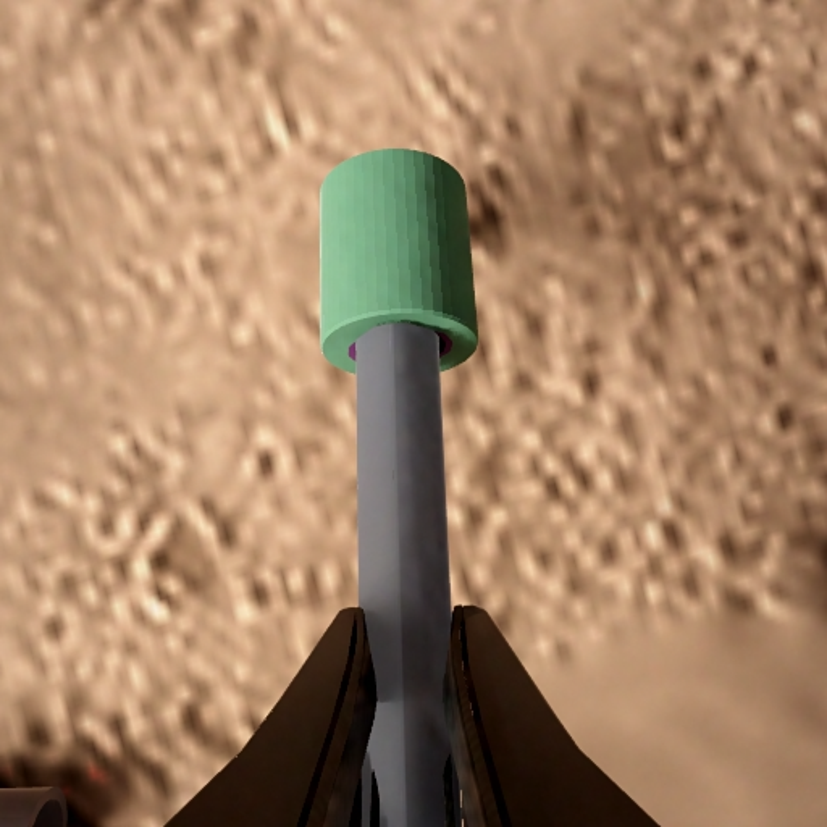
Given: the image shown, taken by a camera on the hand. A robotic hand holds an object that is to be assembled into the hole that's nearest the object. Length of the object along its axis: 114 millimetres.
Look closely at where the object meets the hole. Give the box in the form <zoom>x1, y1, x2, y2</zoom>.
<zoom>160, 220, 610, 670</zoom>
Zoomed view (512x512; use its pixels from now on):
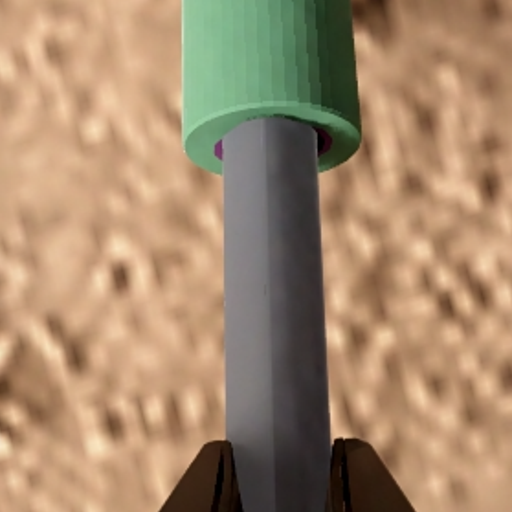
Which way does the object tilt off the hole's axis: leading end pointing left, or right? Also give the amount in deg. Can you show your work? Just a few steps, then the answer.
Leading end at (269, 138)
30 mm back along its center line: (275, 365)
If it were straight, that would be at (279, 365)
The difference has a component of 3.6 px left
At about 8.31 px/mm, that's 3.6 / 8.31 = 0.4 mm
Its tail end leans asin(0.4 / 30) = 1° that way, so its leading end points right
Answer: right, 1°
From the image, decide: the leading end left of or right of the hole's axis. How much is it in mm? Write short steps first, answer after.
Leading end at (269, 138), hole at (272, 147)
Gap along the axis ≈ 0.5 mm
Pushed straight in, it lands at (269, 134)
Its miss has a component of 3.1 px left
Scale that way ≈ 7.43 px/mm
Offset = 3.1 / 7.43 = 0.4 mm
Answer: left, 0.4 mm
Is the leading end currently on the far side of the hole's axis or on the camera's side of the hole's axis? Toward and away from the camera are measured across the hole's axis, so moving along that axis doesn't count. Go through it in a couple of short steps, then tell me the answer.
Leading end at (269, 138), hole at (272, 147)
Gap along the axis ≈ 0.5 mm
Pushed straight in, it lands at (269, 134)
Its miss has a component of 12.7 px towards the camera
Scale that way ≈ 3.15 px/mm
Offset = 12.7 / 3.15 = 4.0 mm
Answer: camera's side
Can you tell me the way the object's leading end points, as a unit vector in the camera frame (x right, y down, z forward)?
[-0.03, -0.95, 0.32]
